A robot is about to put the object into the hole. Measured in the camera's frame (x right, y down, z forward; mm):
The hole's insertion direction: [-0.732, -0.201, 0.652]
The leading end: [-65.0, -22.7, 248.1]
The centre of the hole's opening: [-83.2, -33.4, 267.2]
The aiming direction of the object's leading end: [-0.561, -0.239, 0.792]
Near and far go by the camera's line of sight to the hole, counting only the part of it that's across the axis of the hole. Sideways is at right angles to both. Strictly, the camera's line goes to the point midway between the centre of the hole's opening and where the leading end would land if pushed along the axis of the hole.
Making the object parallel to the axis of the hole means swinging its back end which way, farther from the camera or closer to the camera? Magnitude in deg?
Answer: 12° farther
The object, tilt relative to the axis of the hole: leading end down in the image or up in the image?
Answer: Up
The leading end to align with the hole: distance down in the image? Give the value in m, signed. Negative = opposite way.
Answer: -0.006
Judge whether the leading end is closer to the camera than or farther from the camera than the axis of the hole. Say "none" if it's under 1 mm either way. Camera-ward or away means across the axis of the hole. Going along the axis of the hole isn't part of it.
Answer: Closer
